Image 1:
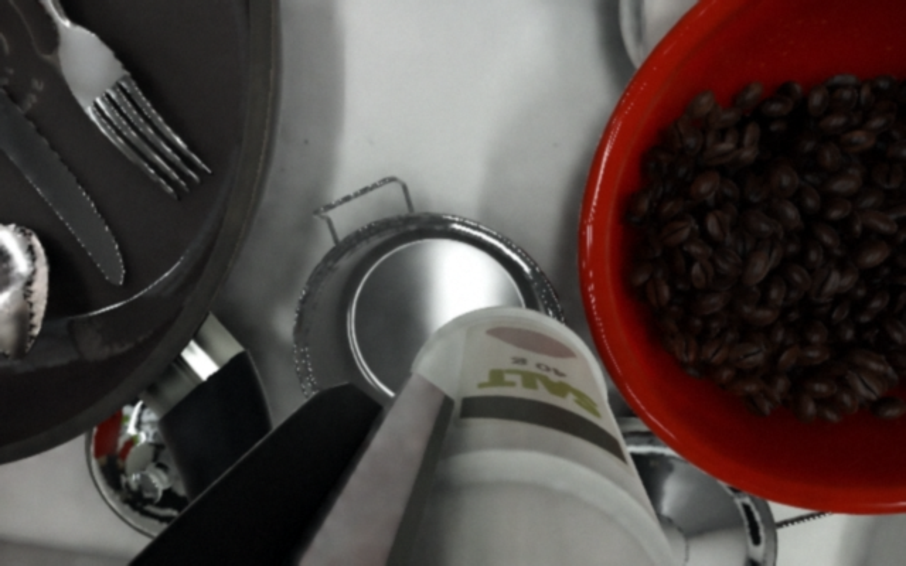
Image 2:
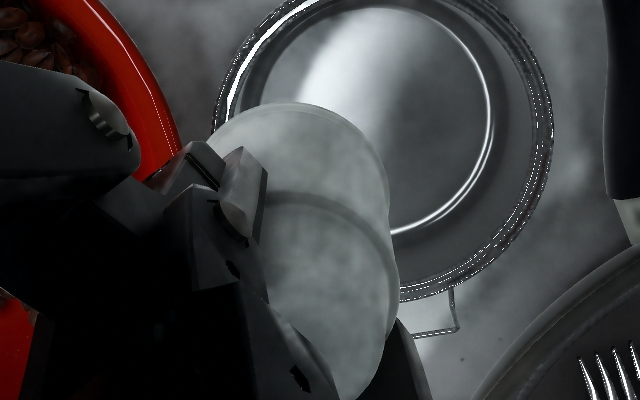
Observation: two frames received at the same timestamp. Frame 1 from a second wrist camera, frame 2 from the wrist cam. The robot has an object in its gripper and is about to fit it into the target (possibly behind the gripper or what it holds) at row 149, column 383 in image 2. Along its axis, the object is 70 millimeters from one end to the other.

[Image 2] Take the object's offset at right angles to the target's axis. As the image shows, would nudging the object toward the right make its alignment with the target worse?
No
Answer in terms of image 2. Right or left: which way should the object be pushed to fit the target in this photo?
It should be pushed to the right.
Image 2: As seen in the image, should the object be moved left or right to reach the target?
Right
